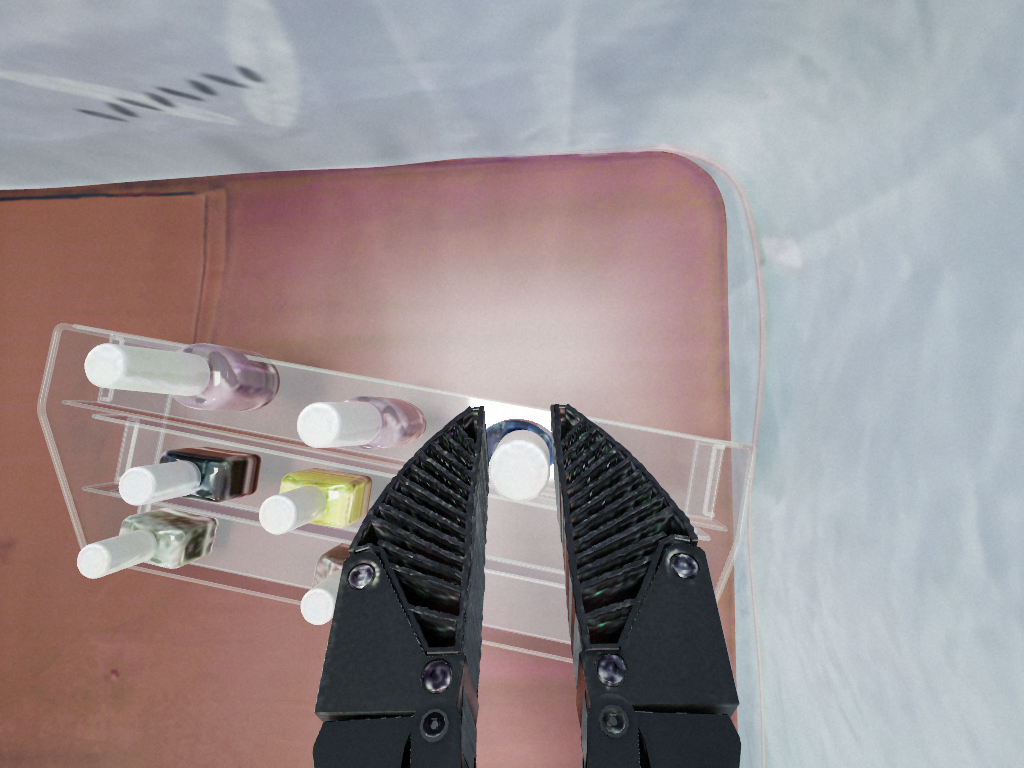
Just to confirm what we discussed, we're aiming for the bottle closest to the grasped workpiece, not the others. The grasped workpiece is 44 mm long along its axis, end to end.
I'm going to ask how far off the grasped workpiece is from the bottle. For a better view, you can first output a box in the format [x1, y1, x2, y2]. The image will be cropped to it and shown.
[460, 380, 580, 500]
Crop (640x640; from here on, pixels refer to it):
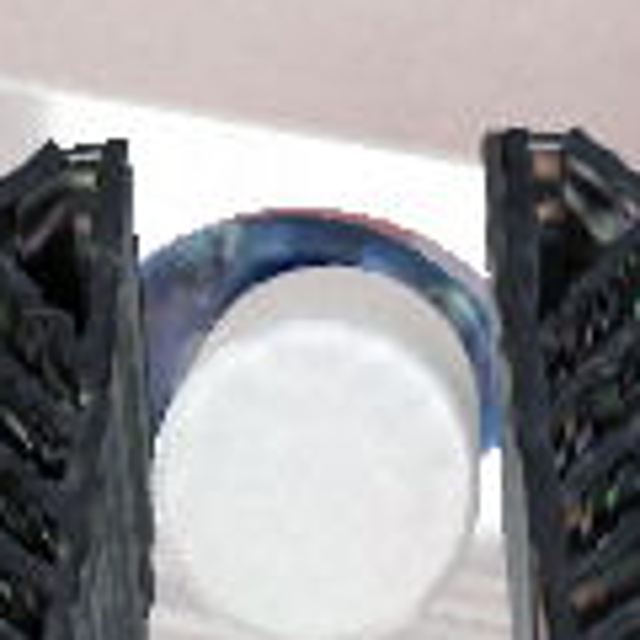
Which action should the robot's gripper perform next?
Shift the grasped workpiece 4 mm to the left. Then push it straight on.
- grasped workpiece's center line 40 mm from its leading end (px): (318,477)
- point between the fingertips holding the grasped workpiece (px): (315,301)
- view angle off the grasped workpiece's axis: 4°
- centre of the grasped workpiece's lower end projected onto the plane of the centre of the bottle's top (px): (333,409)
